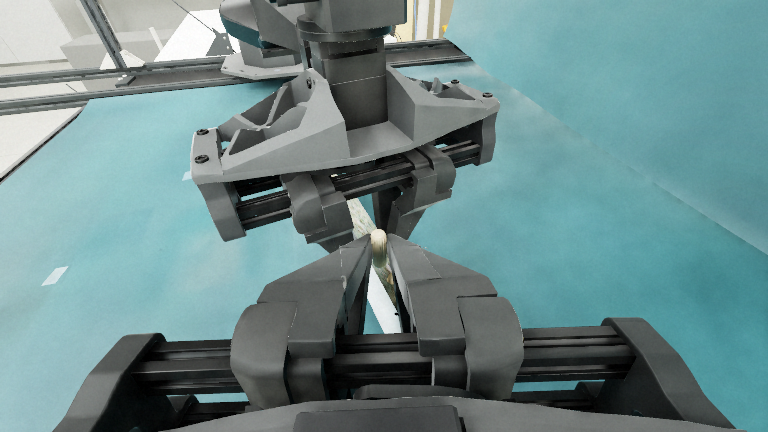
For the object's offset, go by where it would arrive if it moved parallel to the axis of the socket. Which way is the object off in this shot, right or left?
It's off to the left.

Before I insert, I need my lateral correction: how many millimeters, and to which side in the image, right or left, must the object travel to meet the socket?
7.7 mm, right

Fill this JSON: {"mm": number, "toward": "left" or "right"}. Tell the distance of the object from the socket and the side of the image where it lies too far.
{"mm": 7.7, "toward": "left"}

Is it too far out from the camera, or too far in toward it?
Too far out from the camera, 2.4 mm.
